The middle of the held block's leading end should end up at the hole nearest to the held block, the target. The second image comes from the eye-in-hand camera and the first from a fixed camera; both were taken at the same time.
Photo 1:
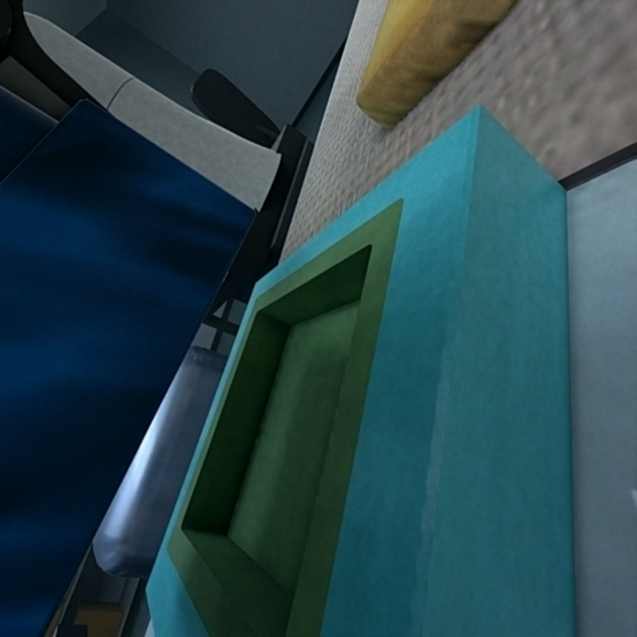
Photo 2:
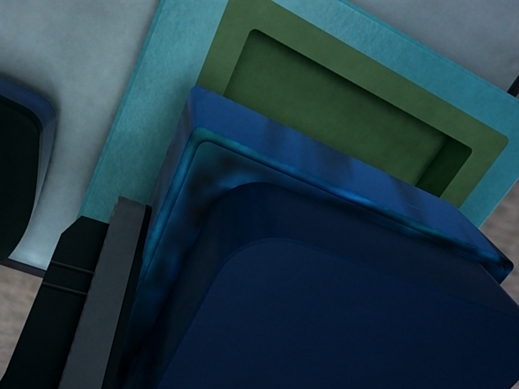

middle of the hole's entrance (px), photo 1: (259, 410)
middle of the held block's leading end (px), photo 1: (126, 426)
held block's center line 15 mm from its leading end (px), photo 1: (35, 395)
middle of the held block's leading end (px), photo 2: (271, 263)
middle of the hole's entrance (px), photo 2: (309, 196)
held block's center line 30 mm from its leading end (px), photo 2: (297, 361)
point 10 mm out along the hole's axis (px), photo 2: (315, 212)
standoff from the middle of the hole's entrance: 27.6 mm
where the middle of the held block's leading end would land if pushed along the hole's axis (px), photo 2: (262, 209)
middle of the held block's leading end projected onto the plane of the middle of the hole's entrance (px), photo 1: (260, 459)
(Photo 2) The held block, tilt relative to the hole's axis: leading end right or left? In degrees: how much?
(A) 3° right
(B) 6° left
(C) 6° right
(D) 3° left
D
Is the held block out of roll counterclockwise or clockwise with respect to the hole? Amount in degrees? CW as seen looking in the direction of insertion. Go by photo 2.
counterclockwise, 1°
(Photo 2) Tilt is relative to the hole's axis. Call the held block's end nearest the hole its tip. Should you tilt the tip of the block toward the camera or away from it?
away
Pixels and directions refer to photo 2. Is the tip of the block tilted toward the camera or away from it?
toward
